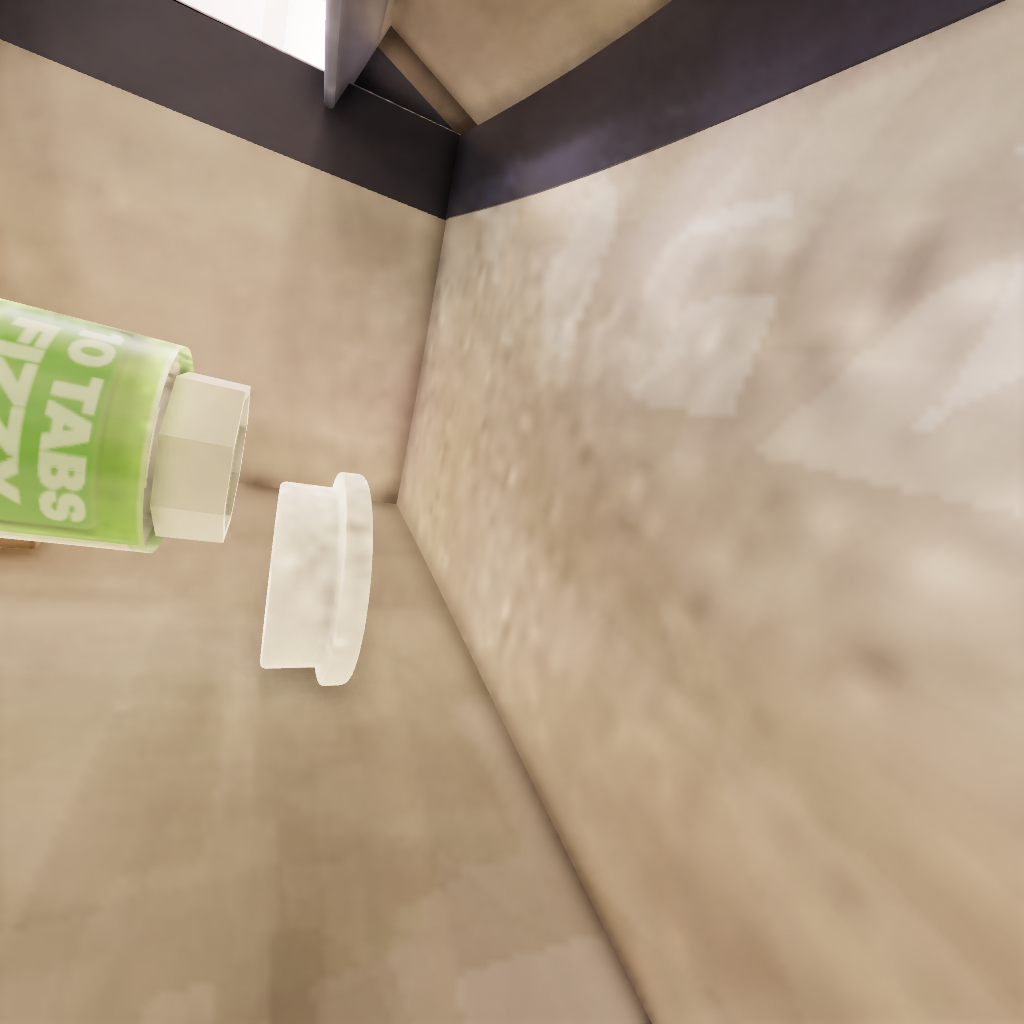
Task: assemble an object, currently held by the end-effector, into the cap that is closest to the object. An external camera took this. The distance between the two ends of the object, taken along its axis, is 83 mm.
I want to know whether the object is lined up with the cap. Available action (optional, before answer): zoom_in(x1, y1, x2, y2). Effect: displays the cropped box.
zoom_in(0, 60, 610, 670)
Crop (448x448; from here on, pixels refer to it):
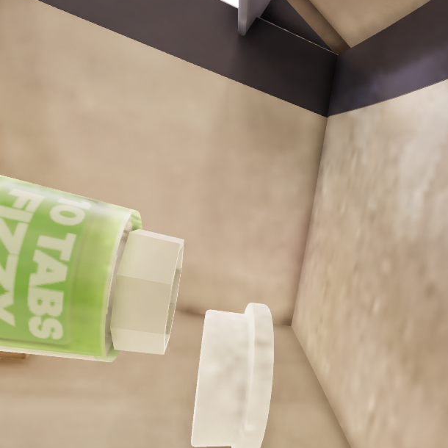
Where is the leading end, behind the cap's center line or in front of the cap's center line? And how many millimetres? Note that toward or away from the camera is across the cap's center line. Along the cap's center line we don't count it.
Hard to tell from this view: somewhere between 6.0 mm in front and 4.0 mm behind. I'd look again from closer, or from another side.
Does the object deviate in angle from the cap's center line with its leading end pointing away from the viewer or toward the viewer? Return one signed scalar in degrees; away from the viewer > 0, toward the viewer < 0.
1
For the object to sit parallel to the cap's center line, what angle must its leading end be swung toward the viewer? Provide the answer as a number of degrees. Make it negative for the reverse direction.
1
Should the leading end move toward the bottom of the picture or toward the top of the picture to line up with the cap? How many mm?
down, 16.3 mm
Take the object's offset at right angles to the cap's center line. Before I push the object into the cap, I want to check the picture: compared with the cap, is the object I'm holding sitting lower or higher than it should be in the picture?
higher
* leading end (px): (174, 295)
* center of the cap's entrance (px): (199, 376)
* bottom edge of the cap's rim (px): (192, 441)
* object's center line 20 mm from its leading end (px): (47, 274)
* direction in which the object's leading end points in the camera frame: [0.88, 0.15, 0.45]
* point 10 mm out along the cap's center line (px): (144, 374)
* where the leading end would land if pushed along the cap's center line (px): (207, 299)
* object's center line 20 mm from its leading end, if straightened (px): (47, 280)
